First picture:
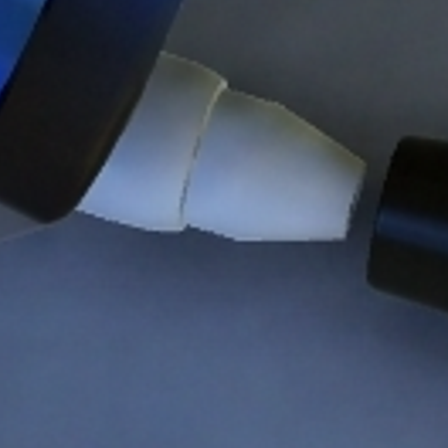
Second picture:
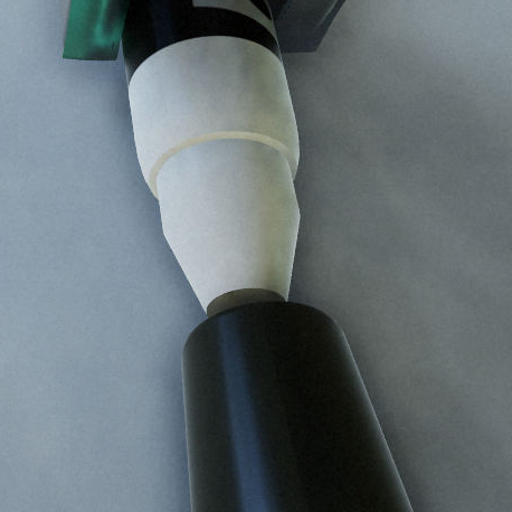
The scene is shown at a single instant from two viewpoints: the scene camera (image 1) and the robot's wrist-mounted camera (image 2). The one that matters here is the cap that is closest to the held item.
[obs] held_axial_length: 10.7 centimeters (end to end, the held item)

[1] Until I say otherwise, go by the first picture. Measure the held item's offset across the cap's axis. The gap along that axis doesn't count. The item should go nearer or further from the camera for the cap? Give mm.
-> Further, 2.4 mm.

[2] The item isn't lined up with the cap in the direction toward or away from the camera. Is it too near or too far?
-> Too near

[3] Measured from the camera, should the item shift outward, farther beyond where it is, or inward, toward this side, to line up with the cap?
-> Outward

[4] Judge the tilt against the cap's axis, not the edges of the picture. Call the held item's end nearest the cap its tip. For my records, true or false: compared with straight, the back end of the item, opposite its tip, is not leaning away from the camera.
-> True

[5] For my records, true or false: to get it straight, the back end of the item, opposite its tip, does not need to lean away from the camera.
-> False

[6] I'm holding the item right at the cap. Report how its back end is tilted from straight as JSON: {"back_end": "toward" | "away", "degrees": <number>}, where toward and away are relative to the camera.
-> {"back_end": "toward", "degrees": 3}

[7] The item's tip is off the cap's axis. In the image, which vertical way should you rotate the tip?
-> Up
